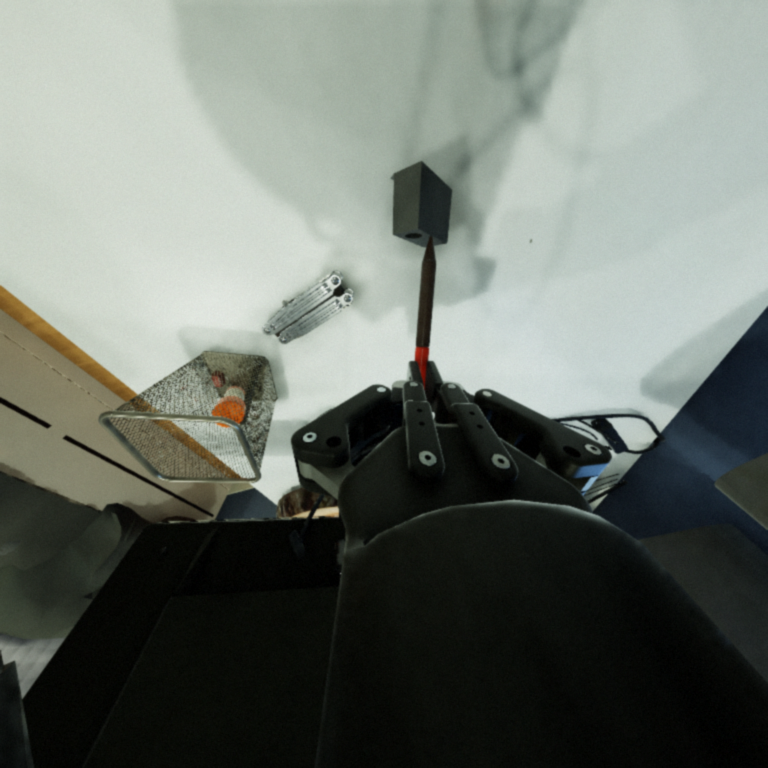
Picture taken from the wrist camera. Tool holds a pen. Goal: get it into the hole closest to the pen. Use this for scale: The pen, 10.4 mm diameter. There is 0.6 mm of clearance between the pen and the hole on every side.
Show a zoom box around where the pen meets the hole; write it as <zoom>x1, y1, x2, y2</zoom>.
<zoom>380, 200, 480, 300</zoom>
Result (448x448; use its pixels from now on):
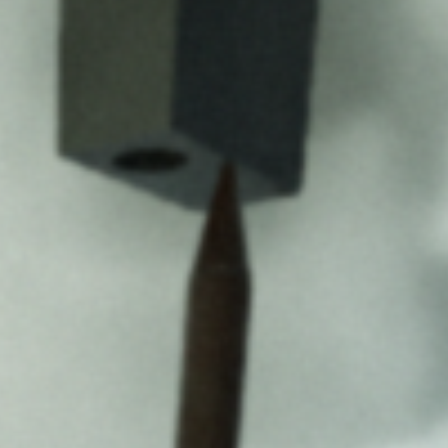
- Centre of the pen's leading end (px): [228, 165]
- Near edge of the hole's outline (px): [149, 148]
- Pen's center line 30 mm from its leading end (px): [212, 373]
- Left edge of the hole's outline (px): [112, 162]
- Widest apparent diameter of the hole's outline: 76 px
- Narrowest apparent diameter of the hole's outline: 24 px
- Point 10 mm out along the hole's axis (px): [146, 234]
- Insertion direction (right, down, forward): [0.01, -0.95, -0.32]
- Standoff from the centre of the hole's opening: 0.08 cm
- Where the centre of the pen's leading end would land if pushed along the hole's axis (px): [229, 158]
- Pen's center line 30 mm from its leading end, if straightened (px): [213, 378]
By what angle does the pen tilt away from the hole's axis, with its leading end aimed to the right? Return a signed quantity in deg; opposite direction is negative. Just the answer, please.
1
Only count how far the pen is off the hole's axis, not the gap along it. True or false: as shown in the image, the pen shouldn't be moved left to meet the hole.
False
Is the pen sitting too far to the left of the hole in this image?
No
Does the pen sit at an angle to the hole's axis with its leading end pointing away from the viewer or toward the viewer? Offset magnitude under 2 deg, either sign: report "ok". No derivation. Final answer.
Away
